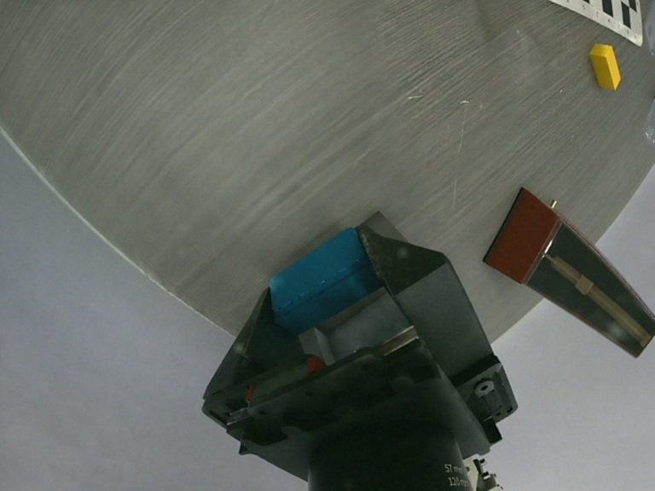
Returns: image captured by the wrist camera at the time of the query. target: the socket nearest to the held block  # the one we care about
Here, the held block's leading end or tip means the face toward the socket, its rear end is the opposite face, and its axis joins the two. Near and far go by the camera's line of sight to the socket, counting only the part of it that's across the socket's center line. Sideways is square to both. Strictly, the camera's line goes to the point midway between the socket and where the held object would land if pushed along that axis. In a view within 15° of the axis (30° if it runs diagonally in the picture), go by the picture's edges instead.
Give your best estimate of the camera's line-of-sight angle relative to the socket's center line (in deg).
42
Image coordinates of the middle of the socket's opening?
(364, 316)
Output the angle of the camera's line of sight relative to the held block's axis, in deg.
46
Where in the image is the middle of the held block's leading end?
(335, 290)
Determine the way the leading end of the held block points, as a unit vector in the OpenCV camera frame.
[0.54, 0.60, 0.60]
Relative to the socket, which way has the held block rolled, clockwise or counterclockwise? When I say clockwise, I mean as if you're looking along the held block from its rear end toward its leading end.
Clockwise
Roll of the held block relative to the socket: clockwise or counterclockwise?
Clockwise
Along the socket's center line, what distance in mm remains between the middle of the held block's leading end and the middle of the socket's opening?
19.0 mm
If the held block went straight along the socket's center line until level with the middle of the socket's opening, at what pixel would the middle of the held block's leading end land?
(352, 306)
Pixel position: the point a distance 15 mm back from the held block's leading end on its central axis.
(321, 277)
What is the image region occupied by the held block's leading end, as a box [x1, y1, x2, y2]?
[290, 245, 392, 336]
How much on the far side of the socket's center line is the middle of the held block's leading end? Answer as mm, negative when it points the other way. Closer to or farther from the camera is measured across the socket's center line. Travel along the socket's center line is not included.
13.2
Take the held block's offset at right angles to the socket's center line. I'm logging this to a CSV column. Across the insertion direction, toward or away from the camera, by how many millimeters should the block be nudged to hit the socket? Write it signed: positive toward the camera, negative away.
13.2
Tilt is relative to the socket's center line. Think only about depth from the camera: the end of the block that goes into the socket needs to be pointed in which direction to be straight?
Toward the camera
